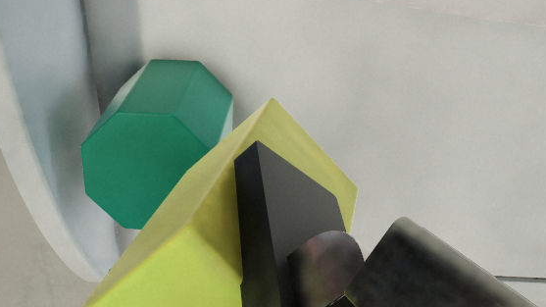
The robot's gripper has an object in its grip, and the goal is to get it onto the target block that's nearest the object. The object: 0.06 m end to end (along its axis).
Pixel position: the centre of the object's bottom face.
(270, 179)
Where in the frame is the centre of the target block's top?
(149, 175)
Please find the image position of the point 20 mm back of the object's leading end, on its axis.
(251, 220)
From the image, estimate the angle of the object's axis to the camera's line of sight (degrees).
27
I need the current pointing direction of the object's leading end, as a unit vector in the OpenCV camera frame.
[0.24, -0.35, 0.91]
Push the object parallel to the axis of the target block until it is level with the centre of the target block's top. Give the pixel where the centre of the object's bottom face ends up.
(276, 141)
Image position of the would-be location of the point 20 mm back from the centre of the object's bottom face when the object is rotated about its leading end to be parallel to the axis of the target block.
(262, 230)
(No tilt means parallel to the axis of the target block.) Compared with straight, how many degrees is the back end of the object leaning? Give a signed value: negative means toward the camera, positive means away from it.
-4°
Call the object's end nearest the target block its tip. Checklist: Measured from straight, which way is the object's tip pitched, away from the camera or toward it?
The tip is pitched 4° away from the camera.
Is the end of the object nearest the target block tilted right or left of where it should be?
right
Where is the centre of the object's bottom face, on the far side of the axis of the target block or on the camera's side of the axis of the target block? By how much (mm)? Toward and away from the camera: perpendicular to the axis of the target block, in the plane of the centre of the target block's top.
22.1 mm to the camera's side
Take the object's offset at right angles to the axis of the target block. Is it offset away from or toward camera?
Toward
